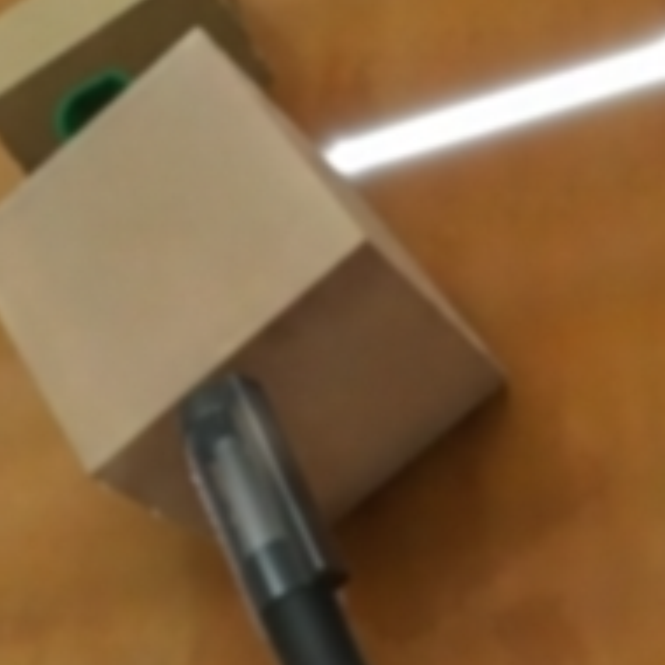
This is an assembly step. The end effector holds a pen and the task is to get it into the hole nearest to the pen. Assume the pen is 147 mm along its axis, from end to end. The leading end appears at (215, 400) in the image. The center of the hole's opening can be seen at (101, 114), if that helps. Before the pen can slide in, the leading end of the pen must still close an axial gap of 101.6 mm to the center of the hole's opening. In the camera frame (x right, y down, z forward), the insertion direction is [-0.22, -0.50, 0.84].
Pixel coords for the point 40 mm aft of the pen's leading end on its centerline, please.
(305, 606)
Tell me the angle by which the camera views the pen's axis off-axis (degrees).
49°
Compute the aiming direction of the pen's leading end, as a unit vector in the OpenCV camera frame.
[-0.30, -0.63, 0.72]
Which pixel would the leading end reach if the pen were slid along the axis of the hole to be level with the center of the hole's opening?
(102, 115)
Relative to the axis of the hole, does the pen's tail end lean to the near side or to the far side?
far side
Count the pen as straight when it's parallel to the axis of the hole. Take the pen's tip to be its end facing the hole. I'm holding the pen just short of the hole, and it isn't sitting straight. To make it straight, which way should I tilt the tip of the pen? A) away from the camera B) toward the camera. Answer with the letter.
A
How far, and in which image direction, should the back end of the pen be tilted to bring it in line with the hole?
2° to the left
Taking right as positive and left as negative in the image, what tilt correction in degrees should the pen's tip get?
2°
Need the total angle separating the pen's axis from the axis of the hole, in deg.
11°
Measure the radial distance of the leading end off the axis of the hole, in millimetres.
0.4 mm
